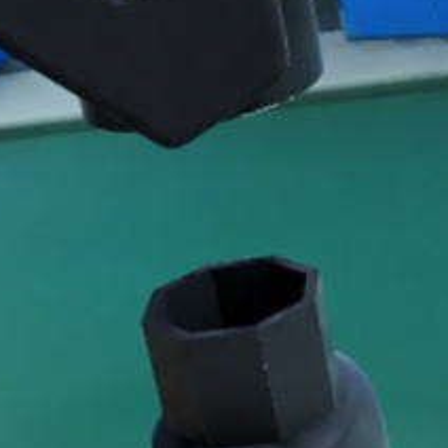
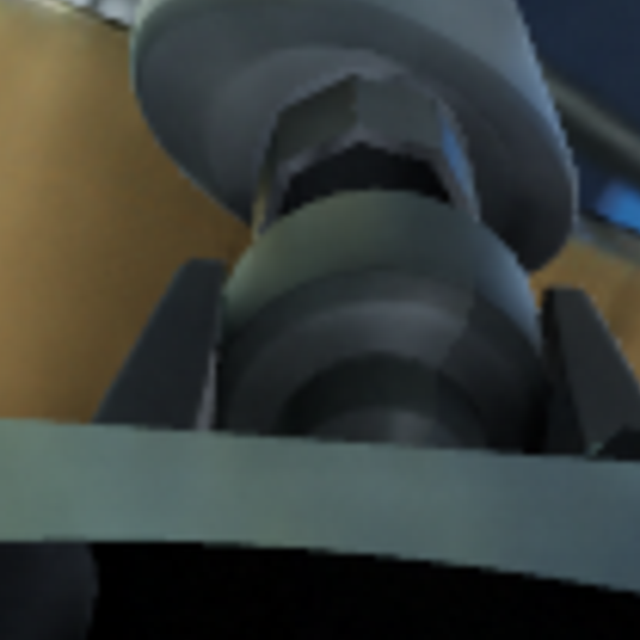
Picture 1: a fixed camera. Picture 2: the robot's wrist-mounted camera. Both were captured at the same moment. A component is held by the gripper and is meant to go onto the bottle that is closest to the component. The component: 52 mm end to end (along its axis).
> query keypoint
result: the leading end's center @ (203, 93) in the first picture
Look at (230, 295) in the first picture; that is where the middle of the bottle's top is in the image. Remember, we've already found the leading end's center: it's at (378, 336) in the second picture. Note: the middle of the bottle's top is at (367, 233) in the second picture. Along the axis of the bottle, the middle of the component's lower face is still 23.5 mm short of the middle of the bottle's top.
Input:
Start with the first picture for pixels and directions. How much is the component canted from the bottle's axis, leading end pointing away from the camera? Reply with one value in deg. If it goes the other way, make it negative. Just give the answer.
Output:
-2
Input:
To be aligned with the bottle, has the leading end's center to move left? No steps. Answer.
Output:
Yes
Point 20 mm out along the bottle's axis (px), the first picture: (195, 128)
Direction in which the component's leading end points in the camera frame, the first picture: [0.21, 0.92, 0.34]
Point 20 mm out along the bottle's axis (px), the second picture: (375, 333)
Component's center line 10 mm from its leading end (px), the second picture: (379, 396)
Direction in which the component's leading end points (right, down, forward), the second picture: [-0.01, -0.51, 0.86]
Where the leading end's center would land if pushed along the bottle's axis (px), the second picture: (367, 218)
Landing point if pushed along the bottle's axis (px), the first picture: (244, 292)
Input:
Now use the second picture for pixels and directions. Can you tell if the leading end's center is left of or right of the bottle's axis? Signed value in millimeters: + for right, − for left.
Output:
0.1
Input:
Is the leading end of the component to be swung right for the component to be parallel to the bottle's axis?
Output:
No
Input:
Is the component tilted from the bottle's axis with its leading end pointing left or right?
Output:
Right
